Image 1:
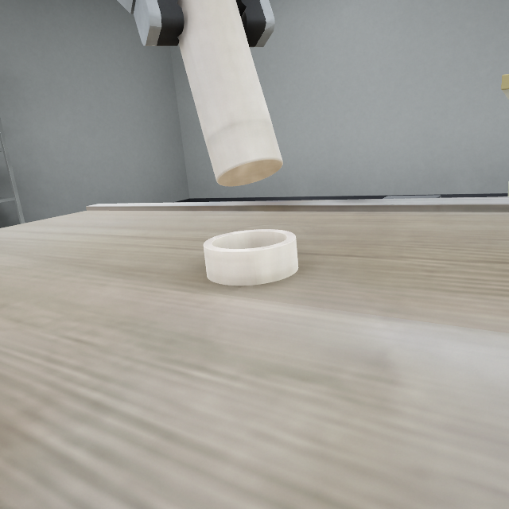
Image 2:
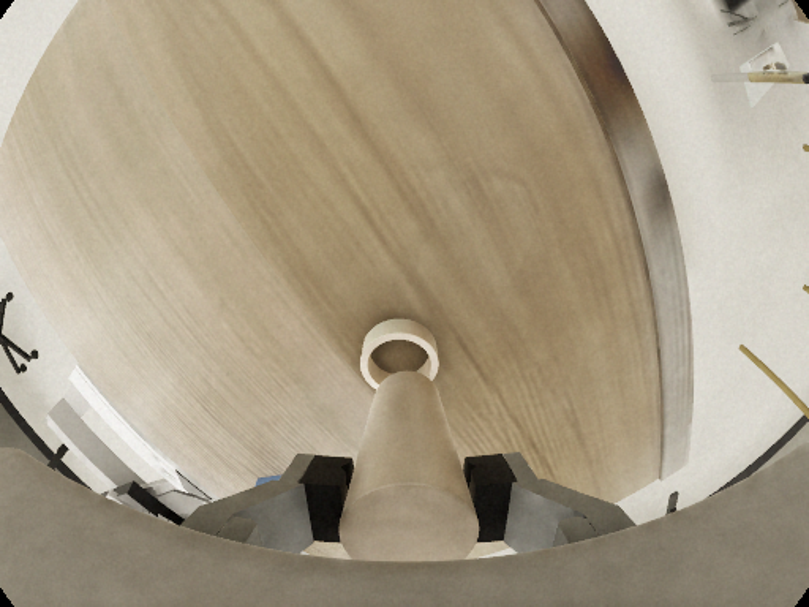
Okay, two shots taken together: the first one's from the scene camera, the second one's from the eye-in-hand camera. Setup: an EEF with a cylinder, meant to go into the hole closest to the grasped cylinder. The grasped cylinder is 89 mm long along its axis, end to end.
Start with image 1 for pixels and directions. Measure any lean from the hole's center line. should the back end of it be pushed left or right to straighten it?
right
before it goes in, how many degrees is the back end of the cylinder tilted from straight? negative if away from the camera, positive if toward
-21°
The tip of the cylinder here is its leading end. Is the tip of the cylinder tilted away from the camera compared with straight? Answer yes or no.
no
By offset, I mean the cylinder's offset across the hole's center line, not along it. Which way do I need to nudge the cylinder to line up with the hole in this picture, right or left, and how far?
Left, 3.0 mm
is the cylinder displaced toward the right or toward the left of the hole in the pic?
toward the right
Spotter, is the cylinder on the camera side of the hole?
No
